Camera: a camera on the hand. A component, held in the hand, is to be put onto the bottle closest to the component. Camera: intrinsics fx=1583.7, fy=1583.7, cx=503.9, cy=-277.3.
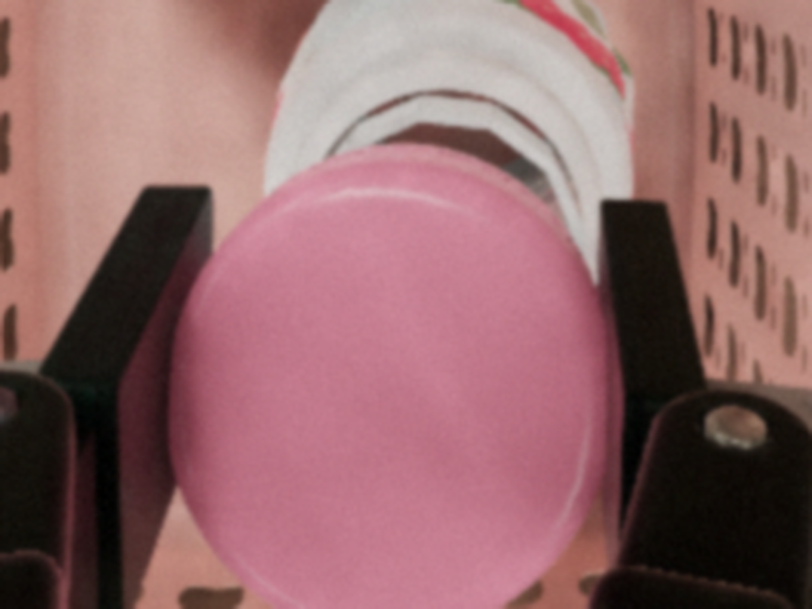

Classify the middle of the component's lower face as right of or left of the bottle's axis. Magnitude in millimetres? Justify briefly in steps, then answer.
Leading end at (400, 358), bottle at (440, 259)
Gap along the axis ≈ 32.2 mm
Pushed straight on, it lands at (417, 273)
Its miss has a component of 23.1 px left
Scale that way ≈ 8.58 px/mm
Offset = 23.1 / 8.58 = 2.7 mm
=> left, 2.7 mm
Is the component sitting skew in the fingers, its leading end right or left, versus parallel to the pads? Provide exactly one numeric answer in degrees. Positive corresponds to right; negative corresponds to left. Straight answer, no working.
-1
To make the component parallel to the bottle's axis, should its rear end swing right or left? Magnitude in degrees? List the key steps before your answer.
Leading end at (400, 358)
10 mm back along its center line: (393, 383)
If it were straight, that would be at (393, 392)
The difference has a component of 0.4 px right
At about 11.1 px/mm, that's 0.4 / 11.1 = 0.0 mm
Its rear end leans asin(0.0 / 10) = 0° that way
=> 0 deg
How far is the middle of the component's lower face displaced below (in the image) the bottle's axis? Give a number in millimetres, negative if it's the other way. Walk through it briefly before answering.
Leading end at (400, 358), bottle at (440, 259)
Gap along the axis ≈ 32.2 mm
Pushed straight on, it lands at (417, 273)
Its miss has a component of 13.8 px down in the image
Scale that way ≈ 8.81 px/mm
Offset = 13.8 / 8.81 = 1.6 mm
=> +1.6
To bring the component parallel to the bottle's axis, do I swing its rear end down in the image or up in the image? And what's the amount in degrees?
down, 4 deg
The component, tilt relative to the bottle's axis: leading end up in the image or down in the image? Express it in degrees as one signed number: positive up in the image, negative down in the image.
-4
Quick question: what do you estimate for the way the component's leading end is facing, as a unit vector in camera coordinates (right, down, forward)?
[-0.01, 0.17, 0.99]
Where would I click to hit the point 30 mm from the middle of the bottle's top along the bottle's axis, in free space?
(429, 334)
